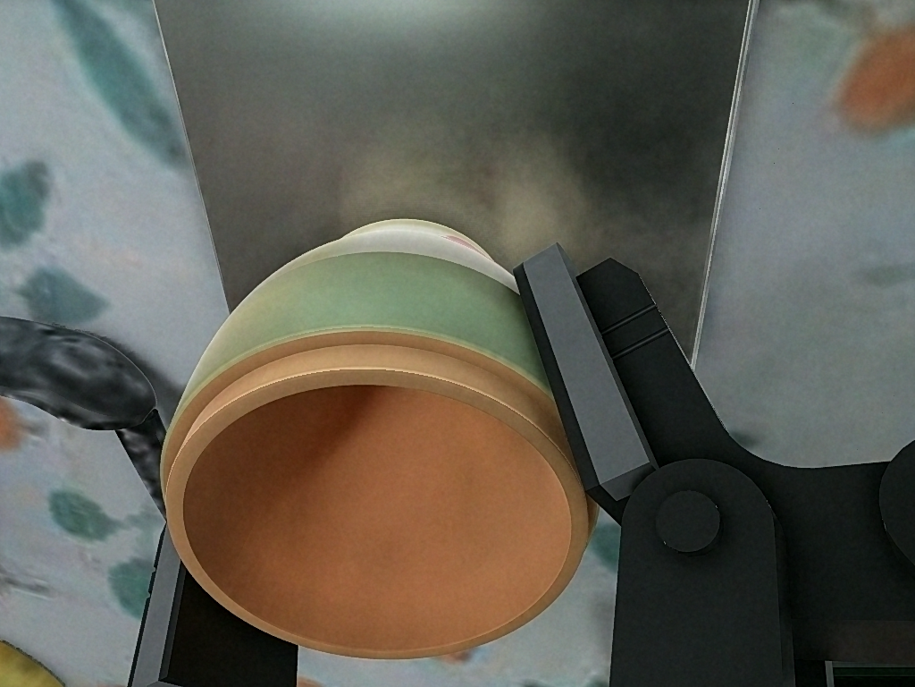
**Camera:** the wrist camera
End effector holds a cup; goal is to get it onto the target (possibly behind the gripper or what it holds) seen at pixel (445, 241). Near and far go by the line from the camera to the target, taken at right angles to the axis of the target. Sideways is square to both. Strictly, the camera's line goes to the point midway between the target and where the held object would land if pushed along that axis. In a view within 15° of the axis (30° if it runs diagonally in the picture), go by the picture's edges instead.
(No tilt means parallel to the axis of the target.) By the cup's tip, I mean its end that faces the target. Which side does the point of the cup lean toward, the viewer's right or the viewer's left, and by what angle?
The viewer's left, 8°
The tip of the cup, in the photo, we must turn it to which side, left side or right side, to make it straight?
right
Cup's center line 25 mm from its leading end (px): (399, 390)
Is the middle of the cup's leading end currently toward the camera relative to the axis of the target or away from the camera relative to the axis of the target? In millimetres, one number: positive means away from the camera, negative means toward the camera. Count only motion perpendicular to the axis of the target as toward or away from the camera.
13.7
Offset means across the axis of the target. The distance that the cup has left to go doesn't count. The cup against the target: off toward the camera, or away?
away
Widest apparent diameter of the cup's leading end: 207 px
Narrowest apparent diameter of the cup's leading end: 179 px
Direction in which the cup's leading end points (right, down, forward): [0.00, -0.54, 0.84]
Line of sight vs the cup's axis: 30 degrees
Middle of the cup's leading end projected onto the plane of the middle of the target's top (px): (417, 295)
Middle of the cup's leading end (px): (409, 314)
